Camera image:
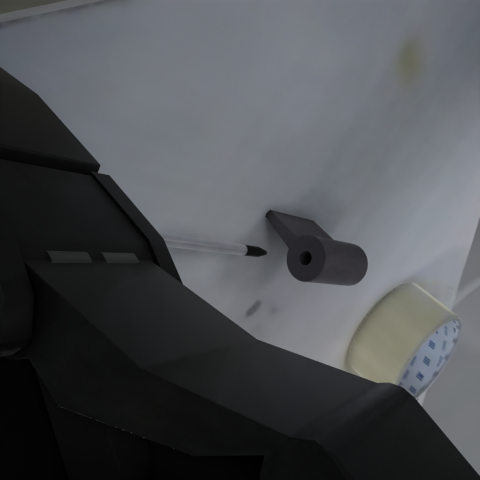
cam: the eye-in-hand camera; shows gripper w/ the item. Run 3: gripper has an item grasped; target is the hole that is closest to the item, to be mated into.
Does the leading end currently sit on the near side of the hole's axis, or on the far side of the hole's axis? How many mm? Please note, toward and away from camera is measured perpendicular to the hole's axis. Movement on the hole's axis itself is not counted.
6.0 mm to the far side
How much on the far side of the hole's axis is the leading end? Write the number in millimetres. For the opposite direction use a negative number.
6.0
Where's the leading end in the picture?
(265, 252)
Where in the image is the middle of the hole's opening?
(305, 258)
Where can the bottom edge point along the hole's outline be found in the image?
(304, 265)
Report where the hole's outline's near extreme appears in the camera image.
(311, 259)
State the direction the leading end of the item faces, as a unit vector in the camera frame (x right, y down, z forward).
[0.65, 0.10, 0.75]
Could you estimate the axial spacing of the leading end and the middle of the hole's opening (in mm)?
21.4
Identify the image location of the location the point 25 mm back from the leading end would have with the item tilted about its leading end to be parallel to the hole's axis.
(226, 247)
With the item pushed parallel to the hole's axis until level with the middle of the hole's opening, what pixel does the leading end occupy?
(294, 257)
